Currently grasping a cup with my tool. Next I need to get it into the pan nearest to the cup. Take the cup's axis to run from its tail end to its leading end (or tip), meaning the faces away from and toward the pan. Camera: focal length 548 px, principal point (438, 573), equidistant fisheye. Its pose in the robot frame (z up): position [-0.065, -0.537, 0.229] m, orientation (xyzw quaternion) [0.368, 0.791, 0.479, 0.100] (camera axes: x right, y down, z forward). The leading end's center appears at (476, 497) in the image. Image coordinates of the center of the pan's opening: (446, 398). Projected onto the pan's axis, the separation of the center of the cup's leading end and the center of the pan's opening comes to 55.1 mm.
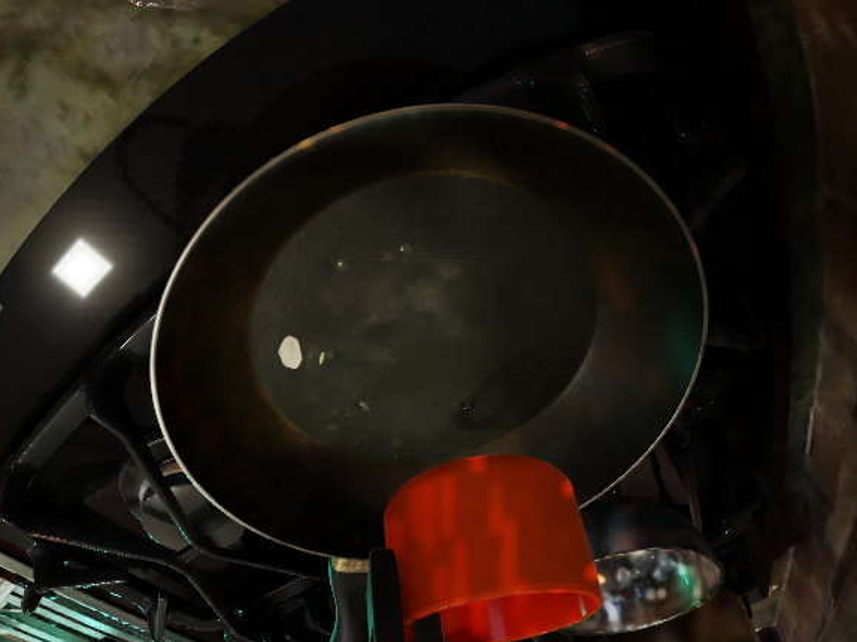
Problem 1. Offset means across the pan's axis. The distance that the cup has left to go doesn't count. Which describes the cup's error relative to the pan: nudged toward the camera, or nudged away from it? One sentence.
It's nudged toward the camera.
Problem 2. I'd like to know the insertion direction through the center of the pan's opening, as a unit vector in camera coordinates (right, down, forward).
[-0.19, -0.83, 0.52]
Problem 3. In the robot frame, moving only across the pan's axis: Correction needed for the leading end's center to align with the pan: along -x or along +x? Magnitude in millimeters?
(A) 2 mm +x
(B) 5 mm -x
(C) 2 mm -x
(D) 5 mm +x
D
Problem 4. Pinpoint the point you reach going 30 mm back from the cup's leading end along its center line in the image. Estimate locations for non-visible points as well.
(495, 603)
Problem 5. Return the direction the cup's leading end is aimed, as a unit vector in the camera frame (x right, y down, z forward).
[-0.14, -0.94, 0.32]
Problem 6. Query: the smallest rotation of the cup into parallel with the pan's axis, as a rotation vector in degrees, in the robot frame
[7, -11, 0]
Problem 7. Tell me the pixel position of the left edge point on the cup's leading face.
(390, 515)
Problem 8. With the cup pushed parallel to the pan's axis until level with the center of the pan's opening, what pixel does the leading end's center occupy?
(437, 375)
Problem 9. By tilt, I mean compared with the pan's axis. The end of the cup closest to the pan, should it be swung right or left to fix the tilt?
It should be swung left.
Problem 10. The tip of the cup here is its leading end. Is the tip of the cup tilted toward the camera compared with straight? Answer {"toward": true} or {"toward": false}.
{"toward": true}
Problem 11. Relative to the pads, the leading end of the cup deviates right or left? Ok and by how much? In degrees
left, 3°
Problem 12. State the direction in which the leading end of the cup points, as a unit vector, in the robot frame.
[-0.20, -0.13, -0.97]
